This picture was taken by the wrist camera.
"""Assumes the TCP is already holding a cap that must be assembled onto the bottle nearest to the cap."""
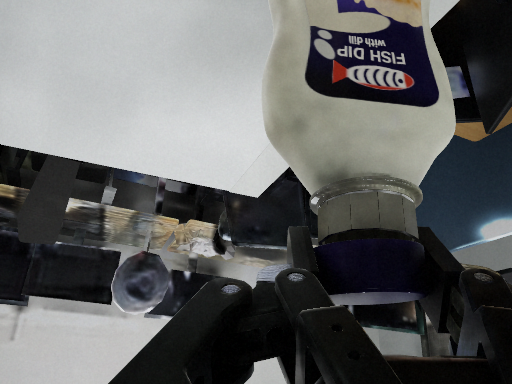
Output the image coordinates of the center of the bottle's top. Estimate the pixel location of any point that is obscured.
[367, 245]
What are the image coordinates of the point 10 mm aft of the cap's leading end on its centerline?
[365, 279]
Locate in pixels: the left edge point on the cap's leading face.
[305, 253]
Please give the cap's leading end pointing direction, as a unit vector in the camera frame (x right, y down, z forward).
[0.00, -0.94, 0.34]
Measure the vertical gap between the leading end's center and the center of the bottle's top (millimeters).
2.3 mm
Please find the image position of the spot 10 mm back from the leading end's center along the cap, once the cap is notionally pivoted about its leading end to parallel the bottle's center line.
[364, 278]
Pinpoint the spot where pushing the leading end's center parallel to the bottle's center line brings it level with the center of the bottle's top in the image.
[362, 244]
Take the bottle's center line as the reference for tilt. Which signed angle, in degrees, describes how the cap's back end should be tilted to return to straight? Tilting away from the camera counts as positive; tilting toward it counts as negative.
-5°
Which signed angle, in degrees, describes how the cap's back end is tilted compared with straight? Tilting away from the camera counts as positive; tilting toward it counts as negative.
+5°
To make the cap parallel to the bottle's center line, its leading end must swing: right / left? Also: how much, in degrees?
right, 1 deg
